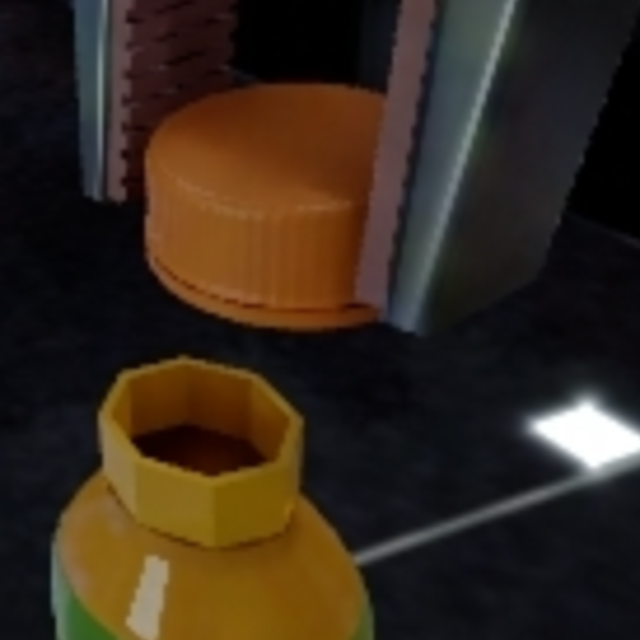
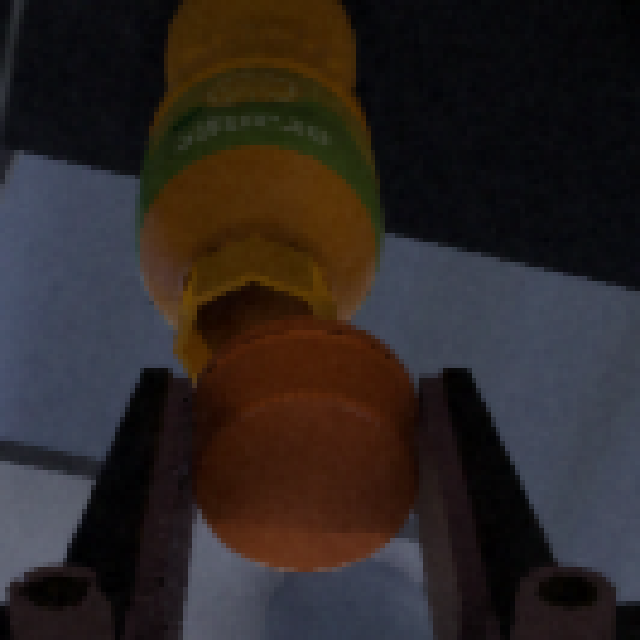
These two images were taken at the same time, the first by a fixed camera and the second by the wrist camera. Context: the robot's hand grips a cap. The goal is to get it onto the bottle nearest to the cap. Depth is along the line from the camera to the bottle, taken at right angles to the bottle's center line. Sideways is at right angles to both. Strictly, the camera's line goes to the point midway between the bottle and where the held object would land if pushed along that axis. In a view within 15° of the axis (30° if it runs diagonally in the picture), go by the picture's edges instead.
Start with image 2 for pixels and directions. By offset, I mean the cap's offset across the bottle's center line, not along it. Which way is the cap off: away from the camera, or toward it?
toward
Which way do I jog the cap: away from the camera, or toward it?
away
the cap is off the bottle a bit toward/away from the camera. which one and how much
toward, 7.4 mm
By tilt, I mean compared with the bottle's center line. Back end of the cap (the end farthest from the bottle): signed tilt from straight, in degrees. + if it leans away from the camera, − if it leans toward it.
3°
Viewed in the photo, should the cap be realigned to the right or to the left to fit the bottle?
Left
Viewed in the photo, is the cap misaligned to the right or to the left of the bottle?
Right
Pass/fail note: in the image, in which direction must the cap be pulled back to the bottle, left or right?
Left
